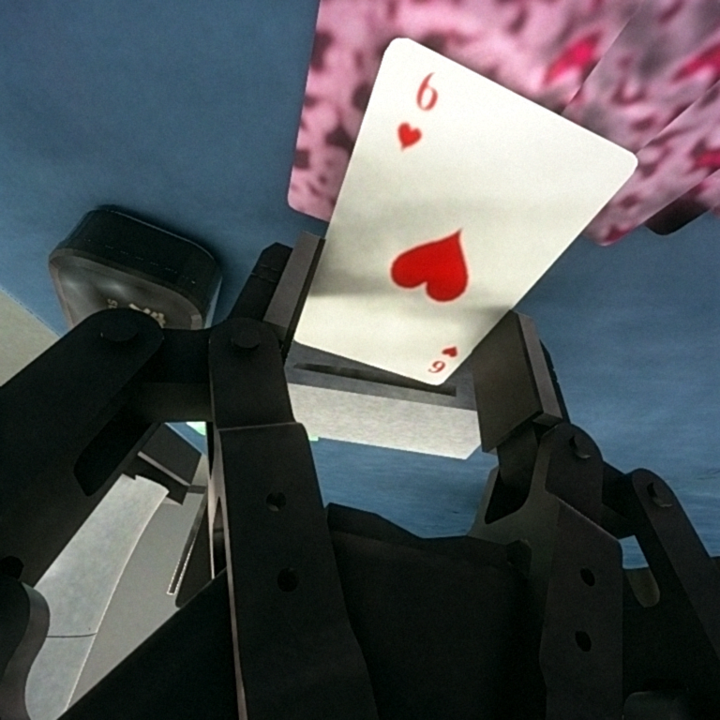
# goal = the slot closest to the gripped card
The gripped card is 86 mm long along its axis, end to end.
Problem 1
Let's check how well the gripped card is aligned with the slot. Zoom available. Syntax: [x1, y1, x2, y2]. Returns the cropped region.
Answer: [180, 40, 600, 460]
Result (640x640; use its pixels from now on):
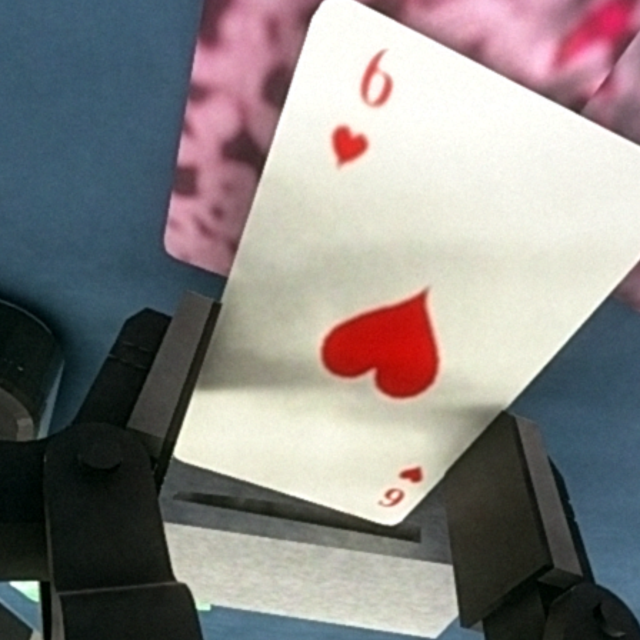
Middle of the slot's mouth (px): (297, 512)
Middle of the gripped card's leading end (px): (286, 493)
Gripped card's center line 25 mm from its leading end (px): (330, 421)
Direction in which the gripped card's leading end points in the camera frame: [-0.34, 0.60, 0.73]
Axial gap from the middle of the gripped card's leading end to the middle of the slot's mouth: 6.5 mm
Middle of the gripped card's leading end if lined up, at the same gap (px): (299, 498)
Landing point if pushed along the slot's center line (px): (284, 507)
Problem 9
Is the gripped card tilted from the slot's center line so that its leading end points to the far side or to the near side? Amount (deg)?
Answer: 10 degrees to the near side
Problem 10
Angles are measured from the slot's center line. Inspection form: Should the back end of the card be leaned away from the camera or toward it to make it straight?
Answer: The back end should be leaned 10° toward the camera.
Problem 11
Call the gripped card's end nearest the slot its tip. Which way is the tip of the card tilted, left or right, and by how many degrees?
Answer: Left, 15 degrees
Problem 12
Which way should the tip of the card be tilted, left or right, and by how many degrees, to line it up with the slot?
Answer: Right, 15 degrees
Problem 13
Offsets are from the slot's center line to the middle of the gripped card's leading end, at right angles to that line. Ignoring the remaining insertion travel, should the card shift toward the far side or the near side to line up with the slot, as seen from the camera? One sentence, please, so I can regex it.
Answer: It should shift toward the near side.
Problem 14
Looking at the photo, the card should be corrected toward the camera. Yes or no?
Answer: Yes
